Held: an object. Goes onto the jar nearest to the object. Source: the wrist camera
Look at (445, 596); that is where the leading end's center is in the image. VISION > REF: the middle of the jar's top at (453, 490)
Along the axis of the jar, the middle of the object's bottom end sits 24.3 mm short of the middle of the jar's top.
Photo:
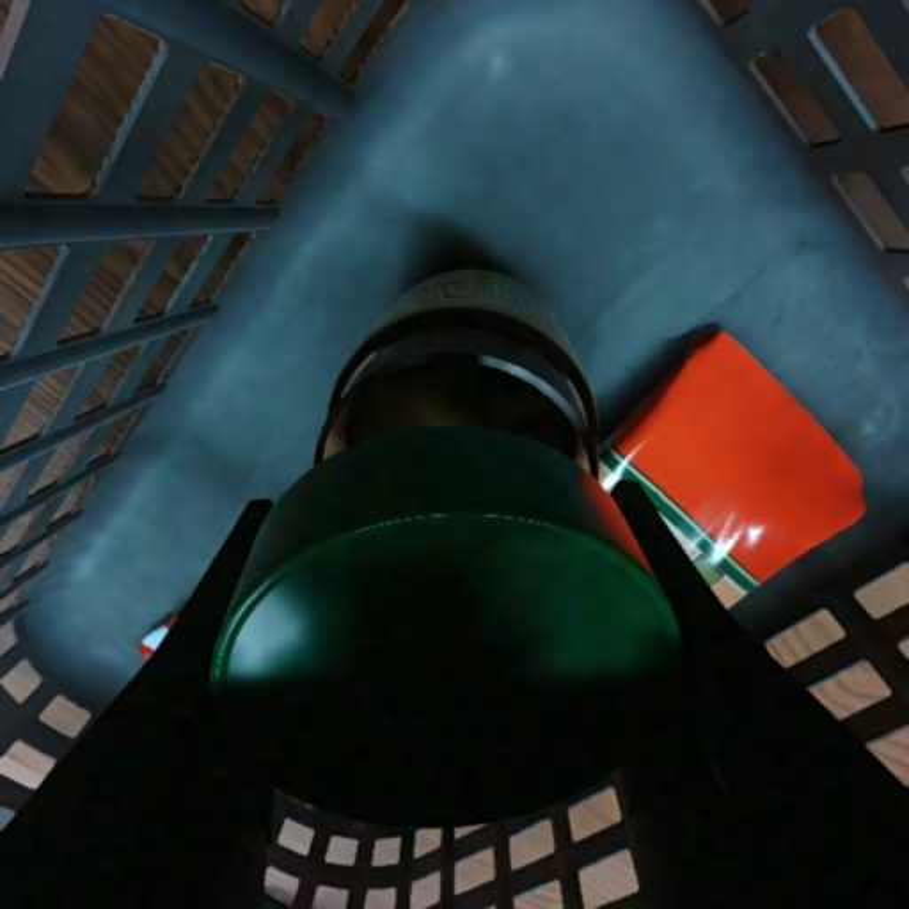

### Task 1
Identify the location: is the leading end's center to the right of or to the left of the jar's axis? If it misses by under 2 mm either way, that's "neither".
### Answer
neither
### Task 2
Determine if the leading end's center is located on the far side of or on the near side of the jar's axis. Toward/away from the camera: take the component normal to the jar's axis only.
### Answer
far side
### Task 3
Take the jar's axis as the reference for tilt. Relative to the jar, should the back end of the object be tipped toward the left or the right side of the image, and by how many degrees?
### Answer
Toward the left side, 7.8 degrees
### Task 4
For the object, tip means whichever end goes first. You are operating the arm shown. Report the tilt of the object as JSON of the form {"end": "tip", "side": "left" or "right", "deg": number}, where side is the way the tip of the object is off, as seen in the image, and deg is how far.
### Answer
{"end": "tip", "side": "left", "deg": 7.8}
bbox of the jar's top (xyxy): [315, 351, 598, 598]
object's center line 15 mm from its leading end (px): (450, 669)
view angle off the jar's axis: 31.9 degrees
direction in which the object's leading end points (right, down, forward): [-0.06, -0.47, 0.88]
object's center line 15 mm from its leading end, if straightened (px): (436, 668)
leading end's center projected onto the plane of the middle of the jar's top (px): (455, 516)
